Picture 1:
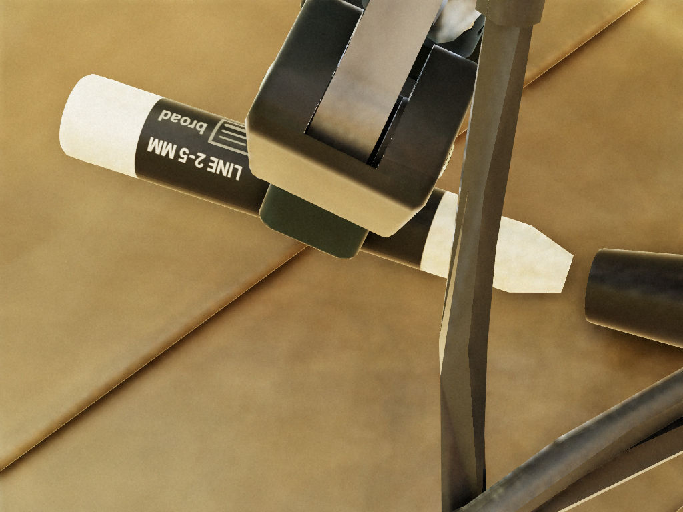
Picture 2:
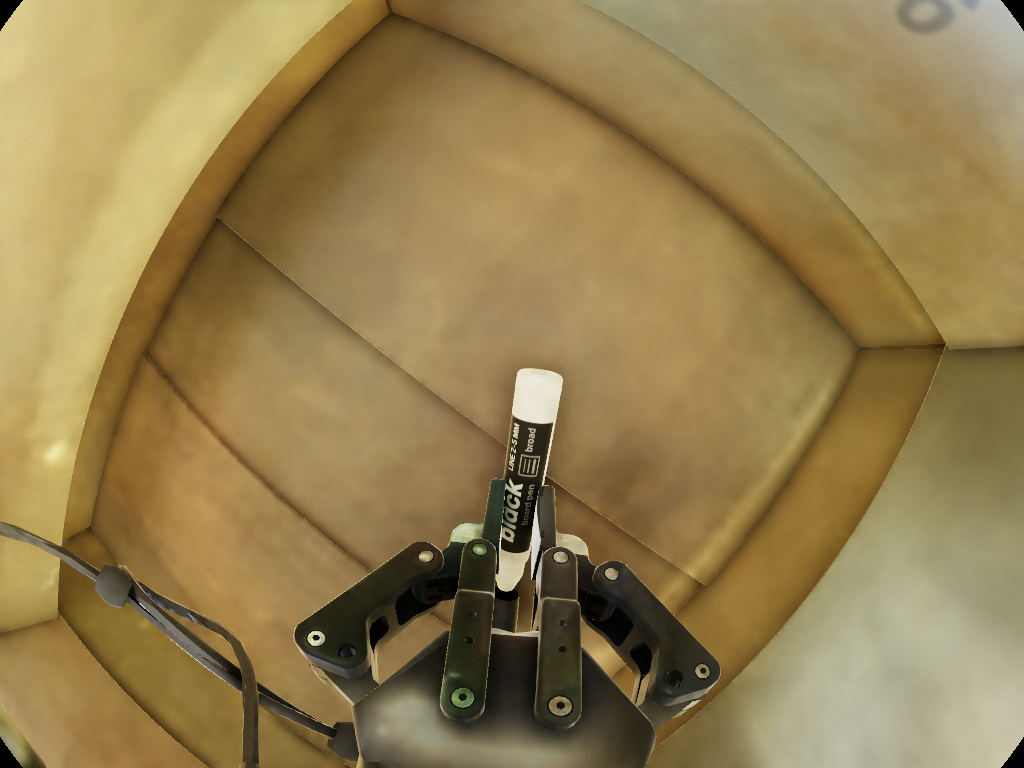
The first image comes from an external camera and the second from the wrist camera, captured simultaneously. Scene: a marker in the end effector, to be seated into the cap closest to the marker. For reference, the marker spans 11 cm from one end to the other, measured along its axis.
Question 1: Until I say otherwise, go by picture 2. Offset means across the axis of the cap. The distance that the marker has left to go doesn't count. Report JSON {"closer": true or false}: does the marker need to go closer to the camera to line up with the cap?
{"closer": false}
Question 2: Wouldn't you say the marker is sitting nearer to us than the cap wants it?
Yes
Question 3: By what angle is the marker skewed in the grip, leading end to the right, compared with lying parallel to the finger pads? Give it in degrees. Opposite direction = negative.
-1
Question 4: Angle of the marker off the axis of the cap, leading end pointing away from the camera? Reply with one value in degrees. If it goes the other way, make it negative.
14
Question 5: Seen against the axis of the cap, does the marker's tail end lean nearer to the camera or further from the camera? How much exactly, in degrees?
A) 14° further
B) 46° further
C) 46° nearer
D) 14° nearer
D
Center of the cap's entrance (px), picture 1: [595, 285]
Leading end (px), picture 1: [567, 274]
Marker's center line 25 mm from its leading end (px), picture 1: [450, 236]
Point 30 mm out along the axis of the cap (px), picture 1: [455, 260]
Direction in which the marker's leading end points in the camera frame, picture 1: [0.94, 0.31, -0.17]
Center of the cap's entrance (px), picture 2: [504, 594]
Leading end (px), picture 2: [505, 586]
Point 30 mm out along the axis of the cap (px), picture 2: [513, 542]
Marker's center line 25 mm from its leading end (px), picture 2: [512, 547]
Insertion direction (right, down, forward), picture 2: [-0.15, 0.99, 0.02]
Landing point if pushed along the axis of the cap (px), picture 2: [504, 595]
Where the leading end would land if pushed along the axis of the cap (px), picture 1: [595, 279]
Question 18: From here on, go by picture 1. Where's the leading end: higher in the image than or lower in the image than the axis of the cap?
Higher
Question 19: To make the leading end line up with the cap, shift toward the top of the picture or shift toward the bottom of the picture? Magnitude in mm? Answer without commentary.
1.2 mm down
